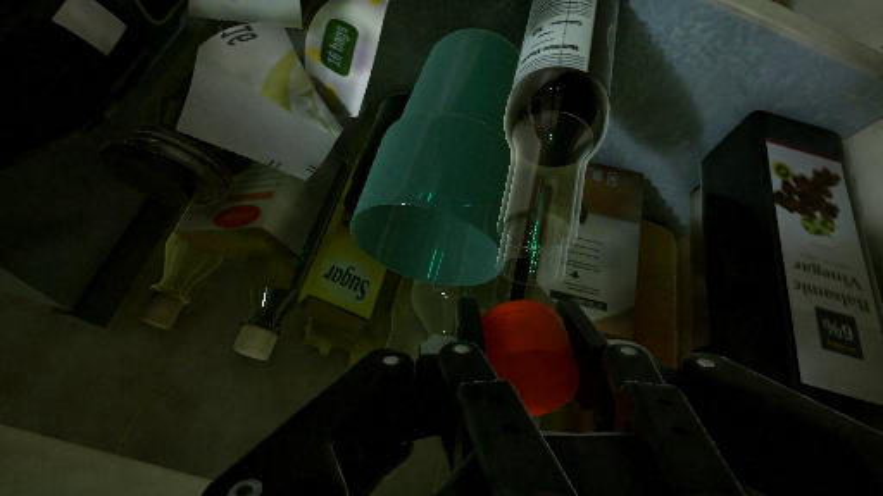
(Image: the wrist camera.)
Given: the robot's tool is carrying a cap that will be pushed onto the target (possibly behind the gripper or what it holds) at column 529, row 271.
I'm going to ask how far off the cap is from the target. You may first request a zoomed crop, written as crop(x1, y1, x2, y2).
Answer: crop(430, 220, 690, 480)
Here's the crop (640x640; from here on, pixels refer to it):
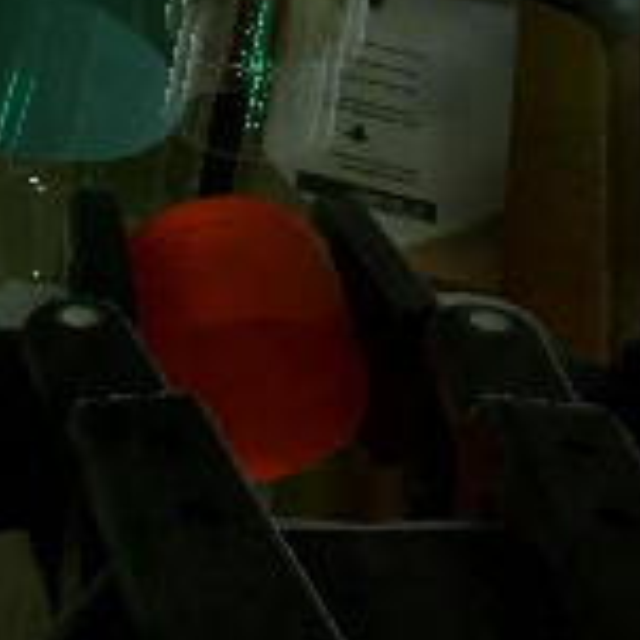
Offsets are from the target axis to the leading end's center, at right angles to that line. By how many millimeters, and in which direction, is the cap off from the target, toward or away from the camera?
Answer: 3 mm toward the camera
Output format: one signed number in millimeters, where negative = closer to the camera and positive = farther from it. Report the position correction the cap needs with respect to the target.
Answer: 3
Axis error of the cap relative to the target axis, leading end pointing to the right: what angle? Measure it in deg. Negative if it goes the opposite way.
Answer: -15
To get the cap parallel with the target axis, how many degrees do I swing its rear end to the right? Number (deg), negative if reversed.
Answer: -15
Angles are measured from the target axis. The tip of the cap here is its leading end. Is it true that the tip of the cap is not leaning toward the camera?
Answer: Yes
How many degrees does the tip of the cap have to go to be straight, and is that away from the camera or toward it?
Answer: 28°, toward the camera
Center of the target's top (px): [245, 125]
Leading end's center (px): [219, 281]
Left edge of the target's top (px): [162, 110]
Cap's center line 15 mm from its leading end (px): [236, 361]
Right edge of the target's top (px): [331, 140]
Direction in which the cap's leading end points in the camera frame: [-0.01, -0.54, 0.84]
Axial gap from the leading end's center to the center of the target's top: 27 mm
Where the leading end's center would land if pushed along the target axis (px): [247, 116]
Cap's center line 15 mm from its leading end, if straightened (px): [201, 385]
